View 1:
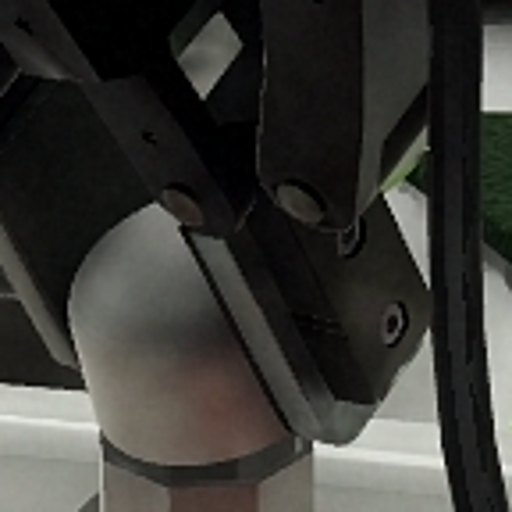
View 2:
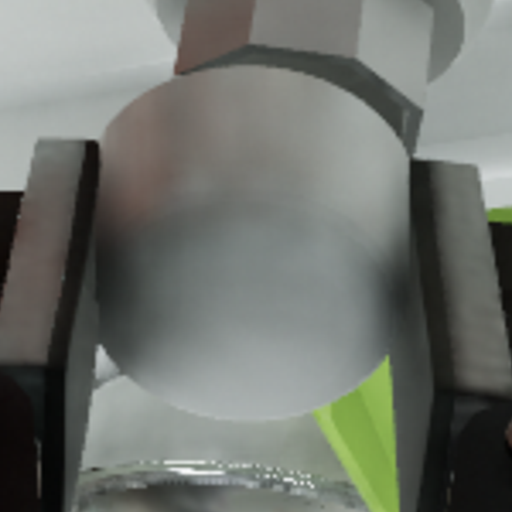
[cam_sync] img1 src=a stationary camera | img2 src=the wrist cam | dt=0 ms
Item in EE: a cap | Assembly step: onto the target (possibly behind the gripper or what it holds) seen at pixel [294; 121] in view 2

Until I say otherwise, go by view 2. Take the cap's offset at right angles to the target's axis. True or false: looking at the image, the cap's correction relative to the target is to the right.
True

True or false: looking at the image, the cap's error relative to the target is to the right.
False

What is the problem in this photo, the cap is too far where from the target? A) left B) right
A

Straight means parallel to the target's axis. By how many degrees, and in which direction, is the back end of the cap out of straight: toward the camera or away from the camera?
19°, toward the camera

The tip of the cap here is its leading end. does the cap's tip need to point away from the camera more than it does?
no

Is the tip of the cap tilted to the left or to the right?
The tip is tilted to the left.

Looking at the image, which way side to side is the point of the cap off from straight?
Left

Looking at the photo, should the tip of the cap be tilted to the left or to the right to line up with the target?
To the right.
